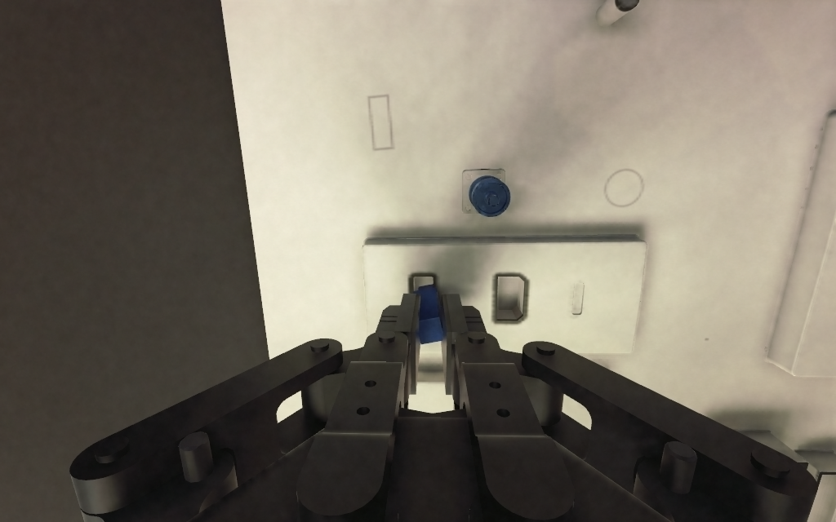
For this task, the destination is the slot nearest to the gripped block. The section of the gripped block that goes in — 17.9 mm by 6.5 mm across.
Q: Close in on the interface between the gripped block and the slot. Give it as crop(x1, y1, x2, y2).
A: crop(370, 250, 480, 360)
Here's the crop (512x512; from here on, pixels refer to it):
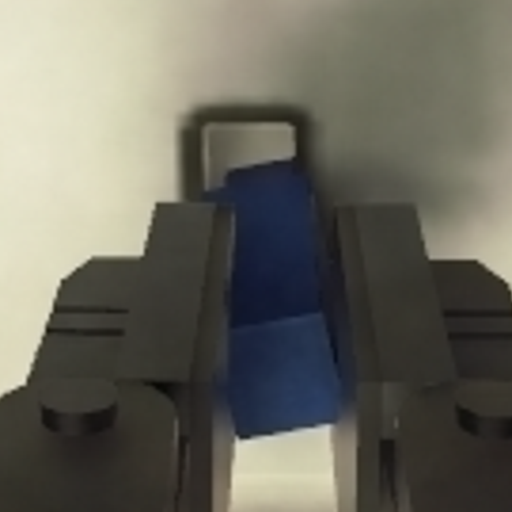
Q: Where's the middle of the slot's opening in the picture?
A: (250,228)
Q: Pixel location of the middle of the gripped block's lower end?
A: (281,252)
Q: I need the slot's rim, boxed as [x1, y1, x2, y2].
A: [202, 126, 297, 327]
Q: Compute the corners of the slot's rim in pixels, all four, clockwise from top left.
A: (202,126), (297,126), (296,327), (205,326)
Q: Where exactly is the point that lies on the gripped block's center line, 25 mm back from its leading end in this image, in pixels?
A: (280,369)
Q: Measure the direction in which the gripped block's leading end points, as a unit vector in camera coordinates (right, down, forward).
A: [0.03, -0.26, 0.96]
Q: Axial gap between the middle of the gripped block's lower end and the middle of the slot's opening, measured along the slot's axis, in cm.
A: 0.07 cm
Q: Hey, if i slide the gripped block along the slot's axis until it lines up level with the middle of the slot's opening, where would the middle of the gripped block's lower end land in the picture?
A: (281,249)
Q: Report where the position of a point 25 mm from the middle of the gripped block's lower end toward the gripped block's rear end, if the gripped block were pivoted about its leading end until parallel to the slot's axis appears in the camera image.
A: (278,372)
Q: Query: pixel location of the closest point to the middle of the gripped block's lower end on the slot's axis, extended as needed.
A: (250,231)
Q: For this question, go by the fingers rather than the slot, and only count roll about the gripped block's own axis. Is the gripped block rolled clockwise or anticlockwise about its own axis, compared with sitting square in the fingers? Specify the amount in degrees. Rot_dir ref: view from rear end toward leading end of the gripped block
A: Anticlockwise, 13°
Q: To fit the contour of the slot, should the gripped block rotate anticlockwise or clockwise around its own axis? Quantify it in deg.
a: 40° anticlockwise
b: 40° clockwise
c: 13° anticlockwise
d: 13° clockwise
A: d
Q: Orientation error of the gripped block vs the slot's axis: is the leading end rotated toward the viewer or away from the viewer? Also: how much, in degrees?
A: Away, 1°
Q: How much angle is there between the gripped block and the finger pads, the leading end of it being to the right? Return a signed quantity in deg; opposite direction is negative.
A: 0
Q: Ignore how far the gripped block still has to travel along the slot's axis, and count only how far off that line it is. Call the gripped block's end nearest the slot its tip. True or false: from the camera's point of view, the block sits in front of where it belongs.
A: False
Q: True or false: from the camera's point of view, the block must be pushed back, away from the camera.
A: False
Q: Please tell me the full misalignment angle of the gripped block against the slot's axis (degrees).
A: 1°
